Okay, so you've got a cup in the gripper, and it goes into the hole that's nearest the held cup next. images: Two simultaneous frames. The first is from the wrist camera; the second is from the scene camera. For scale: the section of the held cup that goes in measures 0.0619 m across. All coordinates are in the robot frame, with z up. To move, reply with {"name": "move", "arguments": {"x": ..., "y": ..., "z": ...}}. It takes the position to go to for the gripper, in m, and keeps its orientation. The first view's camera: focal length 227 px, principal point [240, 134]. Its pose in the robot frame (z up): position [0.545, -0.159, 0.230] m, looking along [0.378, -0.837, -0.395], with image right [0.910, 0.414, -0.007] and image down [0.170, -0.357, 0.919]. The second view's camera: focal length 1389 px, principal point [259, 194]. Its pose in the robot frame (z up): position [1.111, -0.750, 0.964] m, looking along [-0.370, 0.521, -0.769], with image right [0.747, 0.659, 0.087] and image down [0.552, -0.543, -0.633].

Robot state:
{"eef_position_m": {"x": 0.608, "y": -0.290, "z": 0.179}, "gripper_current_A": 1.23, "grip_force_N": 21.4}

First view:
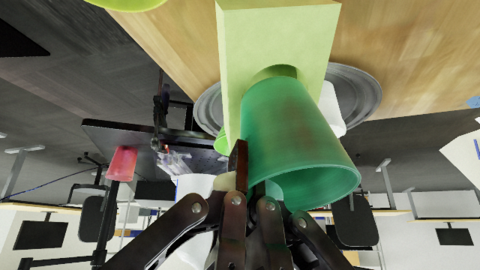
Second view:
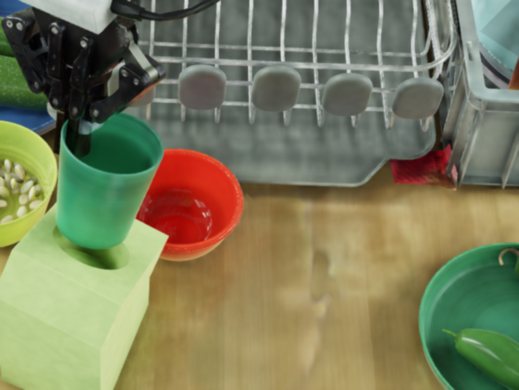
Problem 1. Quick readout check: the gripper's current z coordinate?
0.179 m

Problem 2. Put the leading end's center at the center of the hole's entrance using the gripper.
{"name": "move", "arguments": {"x": 0.616, "y": -0.298, "z": 0.169}}
